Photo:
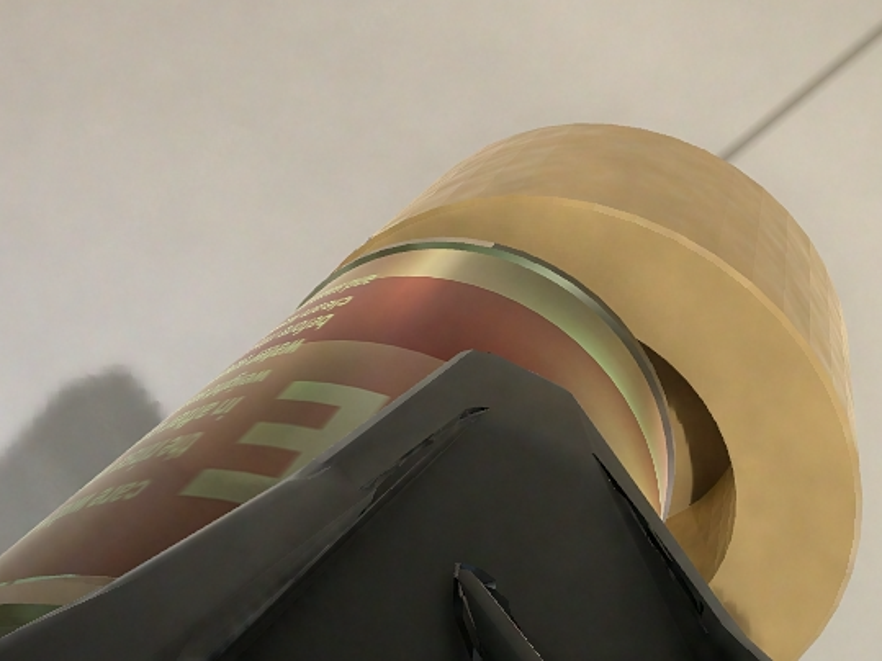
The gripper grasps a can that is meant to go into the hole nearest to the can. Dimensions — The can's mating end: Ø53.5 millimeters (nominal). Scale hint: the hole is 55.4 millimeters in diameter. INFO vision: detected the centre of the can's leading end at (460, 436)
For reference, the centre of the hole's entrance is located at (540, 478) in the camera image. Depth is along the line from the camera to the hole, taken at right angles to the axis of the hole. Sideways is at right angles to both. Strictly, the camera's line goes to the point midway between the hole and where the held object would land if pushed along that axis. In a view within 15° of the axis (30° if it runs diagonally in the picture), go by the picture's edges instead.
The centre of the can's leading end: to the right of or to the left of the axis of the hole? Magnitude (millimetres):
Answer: 12.2 mm left

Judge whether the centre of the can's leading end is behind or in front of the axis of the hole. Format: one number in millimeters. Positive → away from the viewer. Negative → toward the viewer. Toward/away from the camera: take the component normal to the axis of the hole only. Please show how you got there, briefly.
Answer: Leading end at (460, 436), hole at (540, 478)
Gap along the axis ≈ 21.5 mm
Pushed straight in, it lands at (502, 367)
Its miss has a component of 80.1 px toward the viewer
Scale that way ≈ 5.84 px/mm
Offset = 80.1 / 5.84 = 13.7 mm
Answer: -13.7

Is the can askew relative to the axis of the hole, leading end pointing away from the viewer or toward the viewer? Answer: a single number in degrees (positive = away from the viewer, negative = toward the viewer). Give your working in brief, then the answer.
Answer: If it were straight, the can would be seen about 33° from end-on
It's seen about 29° from end-on
Its back end leans 33 - 29 = 4° toward the viewer, so its leading end points away from the viewer
Answer: 4
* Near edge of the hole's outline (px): (619, 328)
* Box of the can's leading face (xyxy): [270, 237, 675, 624]
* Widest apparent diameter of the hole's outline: 385 px
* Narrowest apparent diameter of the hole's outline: 317 px
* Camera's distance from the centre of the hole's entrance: 17.0 cm
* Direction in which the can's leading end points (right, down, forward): [0.32, -0.22, 0.92]
